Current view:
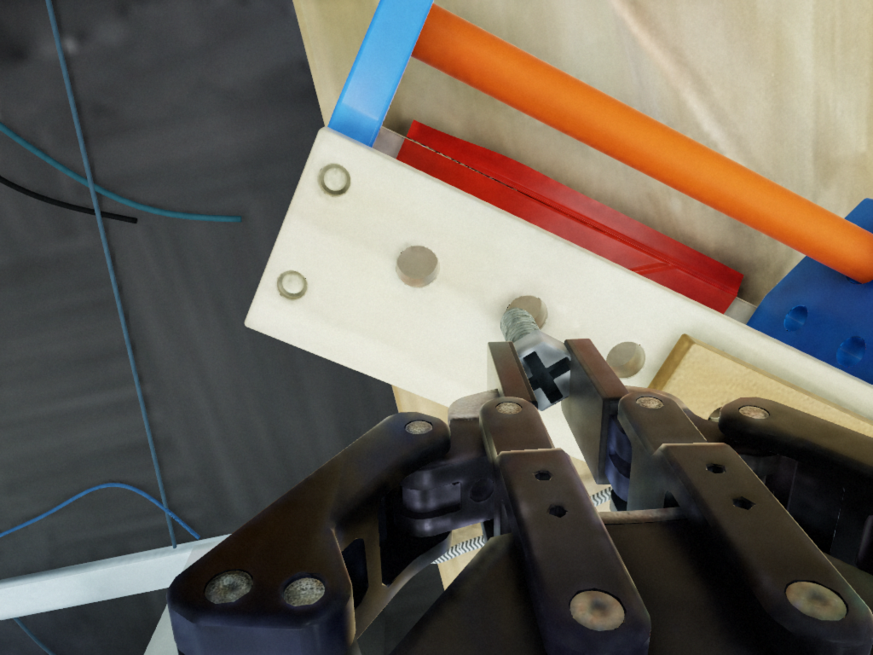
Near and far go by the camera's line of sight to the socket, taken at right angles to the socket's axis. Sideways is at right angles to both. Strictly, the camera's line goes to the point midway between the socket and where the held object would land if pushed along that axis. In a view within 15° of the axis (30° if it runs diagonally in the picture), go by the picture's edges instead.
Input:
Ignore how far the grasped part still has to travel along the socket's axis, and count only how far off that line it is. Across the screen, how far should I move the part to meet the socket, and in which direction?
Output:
4.1 mm to the right

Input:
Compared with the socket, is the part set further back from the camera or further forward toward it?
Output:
Further forward

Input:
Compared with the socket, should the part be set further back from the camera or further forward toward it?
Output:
Further back

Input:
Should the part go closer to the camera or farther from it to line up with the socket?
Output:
Farther

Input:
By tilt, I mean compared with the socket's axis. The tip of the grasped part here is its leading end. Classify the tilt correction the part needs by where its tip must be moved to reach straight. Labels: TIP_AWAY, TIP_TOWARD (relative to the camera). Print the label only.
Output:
TIP_TOWARD

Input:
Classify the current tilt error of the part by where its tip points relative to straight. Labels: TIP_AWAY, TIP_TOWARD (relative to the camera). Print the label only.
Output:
TIP_AWAY

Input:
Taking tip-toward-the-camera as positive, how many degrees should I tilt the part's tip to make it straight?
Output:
2 degrees
